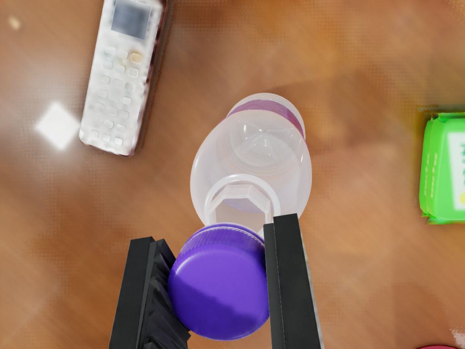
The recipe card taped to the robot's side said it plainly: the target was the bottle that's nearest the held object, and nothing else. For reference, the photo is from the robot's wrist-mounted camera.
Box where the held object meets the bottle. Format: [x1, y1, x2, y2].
[150, 150, 320, 320]
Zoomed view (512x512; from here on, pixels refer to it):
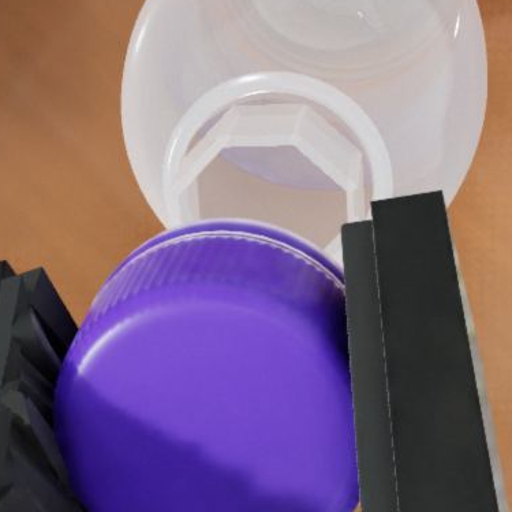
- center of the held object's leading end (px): (233,353)
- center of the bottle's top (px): (263,227)
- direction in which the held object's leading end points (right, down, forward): [0.12, -0.27, 0.96]
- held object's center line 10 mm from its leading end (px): (220,403)
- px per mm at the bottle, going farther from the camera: 7.7
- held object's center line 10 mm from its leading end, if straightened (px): (220,402)
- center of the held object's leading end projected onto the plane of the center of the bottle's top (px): (262,249)
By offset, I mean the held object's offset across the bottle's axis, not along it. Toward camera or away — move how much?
2.8 mm toward the camera.
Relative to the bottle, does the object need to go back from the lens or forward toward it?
Forward toward the lens, 2.8 mm.
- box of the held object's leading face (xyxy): [89, 216, 380, 482]
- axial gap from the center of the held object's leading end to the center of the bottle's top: 27.6 mm
